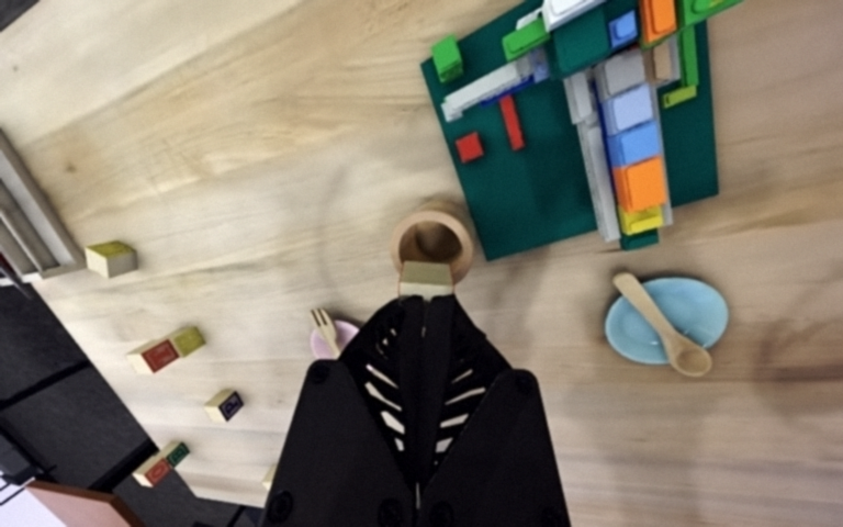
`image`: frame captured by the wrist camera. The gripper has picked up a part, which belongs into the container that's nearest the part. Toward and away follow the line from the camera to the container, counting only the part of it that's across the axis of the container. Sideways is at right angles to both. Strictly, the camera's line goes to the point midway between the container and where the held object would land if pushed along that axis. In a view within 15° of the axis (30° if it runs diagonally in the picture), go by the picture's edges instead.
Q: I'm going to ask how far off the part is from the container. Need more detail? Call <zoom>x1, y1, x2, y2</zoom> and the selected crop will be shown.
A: <zoom>350, 200, 500, 350</zoom>
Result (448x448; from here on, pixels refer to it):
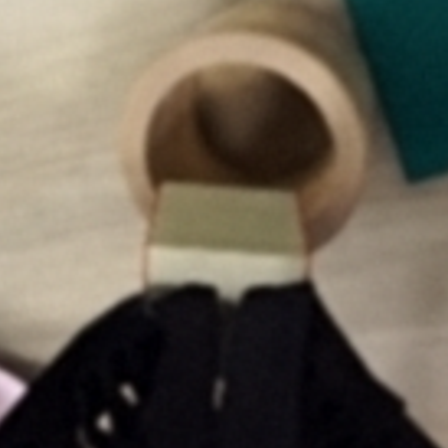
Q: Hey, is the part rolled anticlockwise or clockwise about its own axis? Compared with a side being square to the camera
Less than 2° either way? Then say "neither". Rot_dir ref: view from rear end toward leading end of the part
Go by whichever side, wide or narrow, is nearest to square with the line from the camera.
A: Clockwise
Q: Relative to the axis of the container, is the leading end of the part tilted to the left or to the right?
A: Left
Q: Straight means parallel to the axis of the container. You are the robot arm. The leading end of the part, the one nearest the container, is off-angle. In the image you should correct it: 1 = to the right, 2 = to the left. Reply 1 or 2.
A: 1
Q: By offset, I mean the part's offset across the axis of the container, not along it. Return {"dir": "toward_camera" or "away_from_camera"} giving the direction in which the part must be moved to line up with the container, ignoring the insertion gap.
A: {"dir": "toward_camera"}
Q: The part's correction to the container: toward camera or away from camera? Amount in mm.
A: Toward camera, 14.9 mm.
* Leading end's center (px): (224, 245)
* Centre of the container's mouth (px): (237, 159)
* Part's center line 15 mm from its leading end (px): (223, 281)
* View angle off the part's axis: 29°
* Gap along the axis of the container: 0.0122 m
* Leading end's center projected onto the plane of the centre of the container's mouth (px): (234, 223)
